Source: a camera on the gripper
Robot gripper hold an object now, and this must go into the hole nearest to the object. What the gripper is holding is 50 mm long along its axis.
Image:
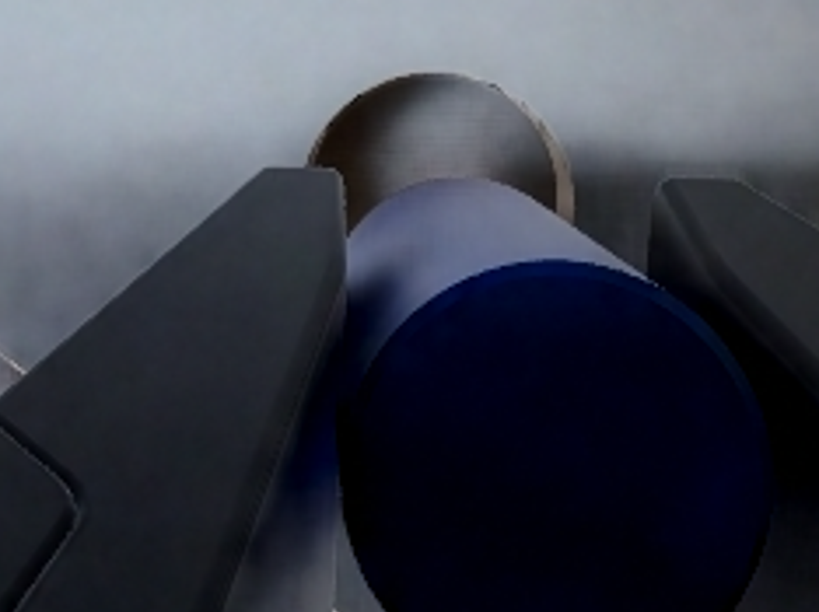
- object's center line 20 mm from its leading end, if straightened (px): [470, 360]
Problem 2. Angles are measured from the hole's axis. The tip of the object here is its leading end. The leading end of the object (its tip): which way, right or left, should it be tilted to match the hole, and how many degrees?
Right, 2.5°
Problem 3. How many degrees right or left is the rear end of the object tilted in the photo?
2.5° right.
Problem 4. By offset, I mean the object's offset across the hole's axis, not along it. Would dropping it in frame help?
No
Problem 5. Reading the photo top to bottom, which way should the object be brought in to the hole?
Toward the top
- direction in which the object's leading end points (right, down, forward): [0.02, 0.08, 1.00]
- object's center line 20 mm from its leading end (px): [487, 358]
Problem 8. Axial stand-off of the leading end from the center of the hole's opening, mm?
Unclear when looking along the axis: probably 0 to 12 mm. A look from the side would help.
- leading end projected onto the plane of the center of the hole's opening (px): [459, 306]
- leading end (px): [459, 310]
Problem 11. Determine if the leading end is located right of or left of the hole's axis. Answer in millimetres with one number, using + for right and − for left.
1
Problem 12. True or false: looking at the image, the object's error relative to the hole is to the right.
True
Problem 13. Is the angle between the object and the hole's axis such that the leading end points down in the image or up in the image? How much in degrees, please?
0.3° down
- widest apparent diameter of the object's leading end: 271 px
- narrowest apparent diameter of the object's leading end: 265 px
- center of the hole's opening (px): [435, 209]
